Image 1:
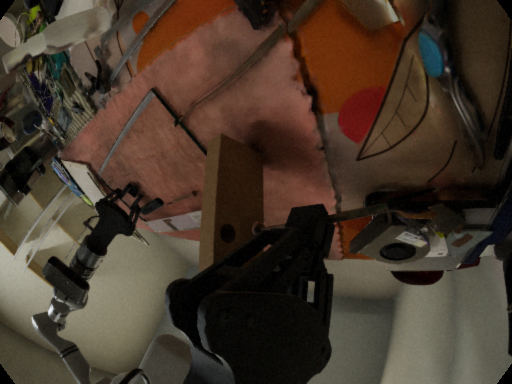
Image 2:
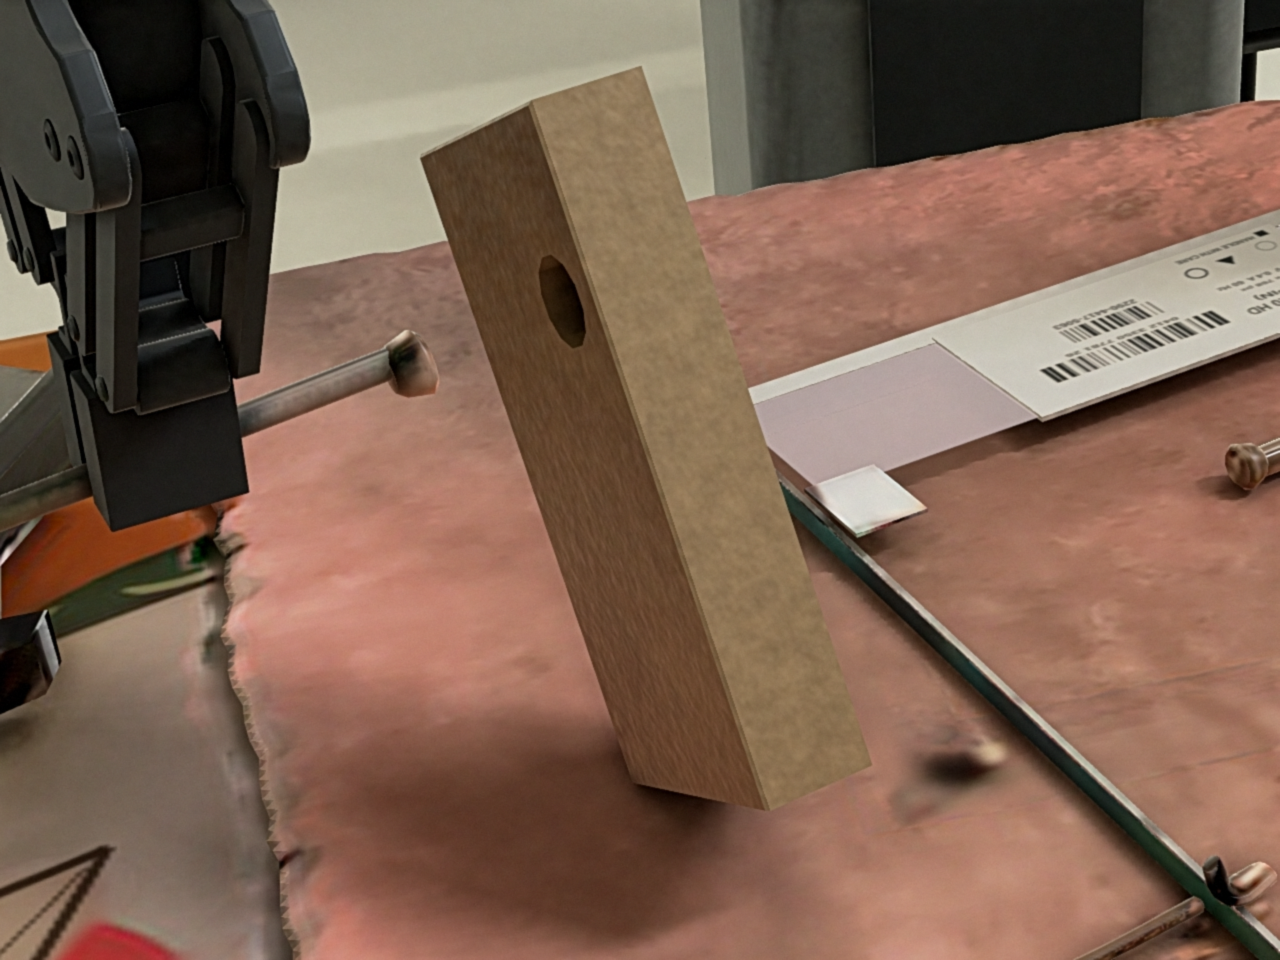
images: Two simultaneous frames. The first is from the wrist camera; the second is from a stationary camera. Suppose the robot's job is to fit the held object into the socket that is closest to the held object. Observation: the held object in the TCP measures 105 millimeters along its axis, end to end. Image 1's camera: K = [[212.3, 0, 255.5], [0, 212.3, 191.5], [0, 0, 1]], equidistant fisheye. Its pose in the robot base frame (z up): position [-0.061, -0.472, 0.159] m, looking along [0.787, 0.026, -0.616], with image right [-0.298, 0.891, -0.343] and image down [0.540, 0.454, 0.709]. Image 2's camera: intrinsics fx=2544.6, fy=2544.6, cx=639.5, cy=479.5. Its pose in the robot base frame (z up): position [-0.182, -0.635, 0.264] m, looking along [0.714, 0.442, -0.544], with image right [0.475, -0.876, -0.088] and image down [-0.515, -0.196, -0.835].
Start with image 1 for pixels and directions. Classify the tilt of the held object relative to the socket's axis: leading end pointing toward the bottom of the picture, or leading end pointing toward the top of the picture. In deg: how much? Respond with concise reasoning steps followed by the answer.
Leading end at (255, 230)
50 mm back along its center line: (333, 215)
If it were straight, that would be at (331, 218)
The difference has a component of 2.5 px toward the top of the picture
At about 2.03 px/mm, that's 2.5 / 2.03 = 1.2 mm
Its back end leans asin(1.2 / 50) = 1° that way, so its leading end points toward the bottom of the picture
=> 1° down

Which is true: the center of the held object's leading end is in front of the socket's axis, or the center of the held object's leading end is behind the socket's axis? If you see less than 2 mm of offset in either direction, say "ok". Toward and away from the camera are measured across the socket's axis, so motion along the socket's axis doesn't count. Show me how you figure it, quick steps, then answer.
Image 1: leading end at (255, 230), socket at (228, 233)
Image 2: leading end at (427, 359), socket at (561, 301)
Let g be the gap along the axis, d the offset away from image 1's camera, and s the offset downward in image 1
s ≈ 0.0 mm
In image 1 it looks 17.3 mm out along the axis: 0.64 g + 0.77 d = 17.3
In image 2 it looks 19.4 mm out along the axis: 0.93 g + 0.36 d + 0.06 s = 19.4
Solving: g = 17.9 mm, d = 7.6 mm
=> Behind

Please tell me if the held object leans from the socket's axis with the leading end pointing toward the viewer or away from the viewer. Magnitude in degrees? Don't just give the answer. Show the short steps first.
Leading end at (255, 230)
50 mm back along its center line: (333, 215)
If it were straight, that would be at (331, 218)
The difference has a component of 3.0 px away from the viewer
At about 0.75 px/mm, that's 3.0 / 0.75 = 4.0 mm
Its back end leans asin(4.0 / 50) = 5° that way, so its leading end points toward the viewer
=> 5° toward
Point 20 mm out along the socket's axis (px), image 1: (249, 230)
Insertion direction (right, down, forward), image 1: [-0.73, 0.22, 0.65]
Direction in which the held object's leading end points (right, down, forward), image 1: [-0.78, 0.24, 0.59]
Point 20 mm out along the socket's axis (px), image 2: (426, 349)
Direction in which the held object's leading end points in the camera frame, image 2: [0.88, -0.37, 0.29]
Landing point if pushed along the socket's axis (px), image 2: (545, 317)
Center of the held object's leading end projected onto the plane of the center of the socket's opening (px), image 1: (236, 232)
